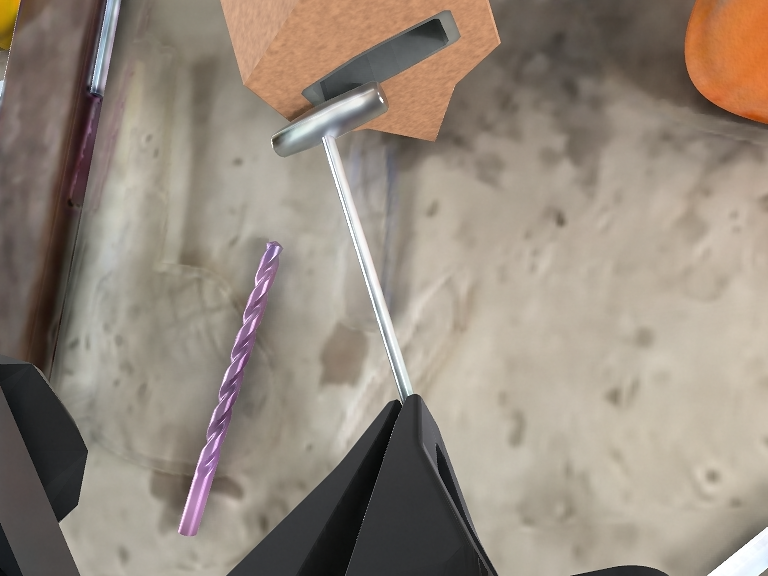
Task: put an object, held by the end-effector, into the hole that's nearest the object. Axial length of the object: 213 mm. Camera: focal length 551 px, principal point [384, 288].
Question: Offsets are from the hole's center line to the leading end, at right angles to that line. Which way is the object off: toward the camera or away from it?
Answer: Away from the camera, 7.8 mm.
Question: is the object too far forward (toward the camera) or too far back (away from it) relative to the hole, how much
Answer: too far back, 7.8 mm
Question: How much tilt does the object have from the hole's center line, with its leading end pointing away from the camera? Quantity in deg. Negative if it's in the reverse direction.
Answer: -1.0
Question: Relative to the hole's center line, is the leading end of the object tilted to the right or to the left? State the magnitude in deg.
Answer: 0.3° left
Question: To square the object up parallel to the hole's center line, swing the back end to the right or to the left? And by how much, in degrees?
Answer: 0.3° left
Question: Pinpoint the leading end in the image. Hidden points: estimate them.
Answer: [323, 105]
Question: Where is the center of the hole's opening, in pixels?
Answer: [379, 64]
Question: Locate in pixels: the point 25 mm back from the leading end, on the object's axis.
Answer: [345, 176]
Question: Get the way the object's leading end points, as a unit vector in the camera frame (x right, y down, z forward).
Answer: [-0.30, -0.93, 0.22]
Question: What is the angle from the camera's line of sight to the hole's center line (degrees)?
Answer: 55.3
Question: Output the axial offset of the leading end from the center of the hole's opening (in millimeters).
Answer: 1.8
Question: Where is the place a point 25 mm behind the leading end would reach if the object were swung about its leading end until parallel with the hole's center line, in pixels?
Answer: [345, 176]
